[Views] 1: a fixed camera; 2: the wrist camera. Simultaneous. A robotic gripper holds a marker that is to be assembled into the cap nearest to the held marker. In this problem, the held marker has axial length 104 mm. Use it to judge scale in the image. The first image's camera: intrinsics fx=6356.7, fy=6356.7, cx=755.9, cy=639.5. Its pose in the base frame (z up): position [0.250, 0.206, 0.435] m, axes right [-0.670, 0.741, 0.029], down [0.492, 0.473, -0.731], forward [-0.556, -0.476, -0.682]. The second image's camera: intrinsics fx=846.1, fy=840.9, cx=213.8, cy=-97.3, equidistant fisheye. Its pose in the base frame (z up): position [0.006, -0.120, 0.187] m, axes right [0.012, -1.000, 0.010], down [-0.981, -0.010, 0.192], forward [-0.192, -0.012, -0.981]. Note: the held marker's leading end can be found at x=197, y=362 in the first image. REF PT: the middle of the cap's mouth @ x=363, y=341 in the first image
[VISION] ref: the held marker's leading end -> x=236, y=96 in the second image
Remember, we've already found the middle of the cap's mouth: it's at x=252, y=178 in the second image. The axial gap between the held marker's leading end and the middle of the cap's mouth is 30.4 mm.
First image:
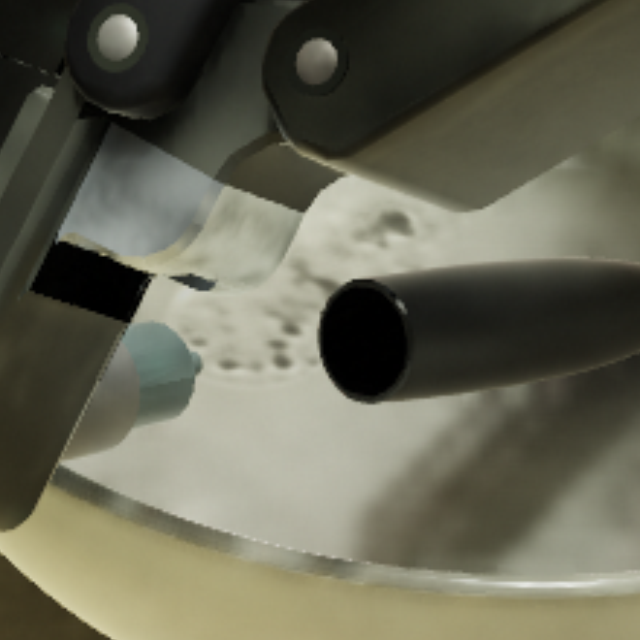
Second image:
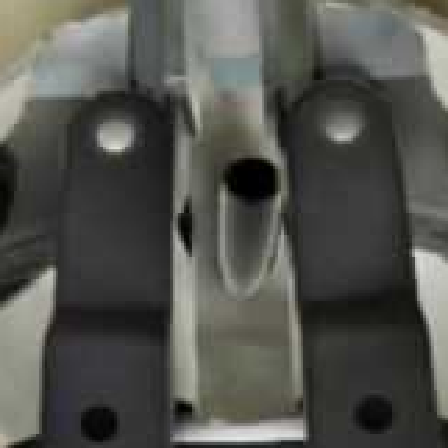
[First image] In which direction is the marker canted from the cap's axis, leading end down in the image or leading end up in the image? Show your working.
Leading end at x=197, y=362
10 mm back along its center line: x=131, y=377
If it were straight, that would be at x=125, y=372
The difference has a component of 5.7 px down in the image
At about 10.96 px/mm, that's 5.7 / 10.96 = 0.5 mm
Its rear end leans asin(0.5 / 10) = 3° that way, so its leading end points up in the image
Answer: Up
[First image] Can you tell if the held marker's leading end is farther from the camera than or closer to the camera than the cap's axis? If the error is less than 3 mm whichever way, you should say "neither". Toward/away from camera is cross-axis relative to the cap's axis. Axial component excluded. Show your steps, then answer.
The first image: leading end at x=197, y=362, cap at x=363, y=341
The second image: leading end at x=236, y=96, cap at x=252, y=178
Let g be the gap along the axis, d the offset away from the first image's camera, and s the offset downward in the first image
s ≈ -0.1 mm
In the first image it looks 15.5 mm out along the axis: 0.64 g + 0.77 d = 15.5
In the second image it looks -4.1 mm across the axis (right is positive): 0.78 d - 0.62 s = -4.1
Solving: g = 30.6 mm, d = -5.3 mm
Answer: Closer
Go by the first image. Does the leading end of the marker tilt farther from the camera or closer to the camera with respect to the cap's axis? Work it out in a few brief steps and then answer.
Leading end at x=197, y=362
10 mm back along its center line: x=131, y=377
If it were straight, that would be at x=125, y=372
The difference has a component of 5.3 px closer to the camera
At about 8.14 px/mm, that's 5.3 / 8.14 = 0.7 mm
Its rear end leans asin(0.7 / 10) = 4° that way, so its leading end points farther from the camera
Answer: Farther
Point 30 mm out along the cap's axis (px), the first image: x=158, y=368
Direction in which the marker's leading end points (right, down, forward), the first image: [0.53, -0.17, 0.83]
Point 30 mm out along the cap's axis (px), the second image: x=260, y=85
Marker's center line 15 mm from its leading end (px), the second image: x=231, y=37
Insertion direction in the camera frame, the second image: [-0.01, 0.80, 0.60]
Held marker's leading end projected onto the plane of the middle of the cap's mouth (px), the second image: x=231, y=190
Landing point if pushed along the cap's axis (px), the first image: x=405, y=335
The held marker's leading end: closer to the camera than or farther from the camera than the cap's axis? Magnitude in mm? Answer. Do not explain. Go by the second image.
3.3 mm closer
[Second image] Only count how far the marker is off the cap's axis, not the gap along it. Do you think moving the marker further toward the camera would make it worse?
Yes
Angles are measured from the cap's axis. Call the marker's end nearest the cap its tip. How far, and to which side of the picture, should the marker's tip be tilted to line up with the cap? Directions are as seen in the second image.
5° to the left
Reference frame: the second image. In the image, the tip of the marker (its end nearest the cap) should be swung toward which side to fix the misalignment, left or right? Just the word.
left
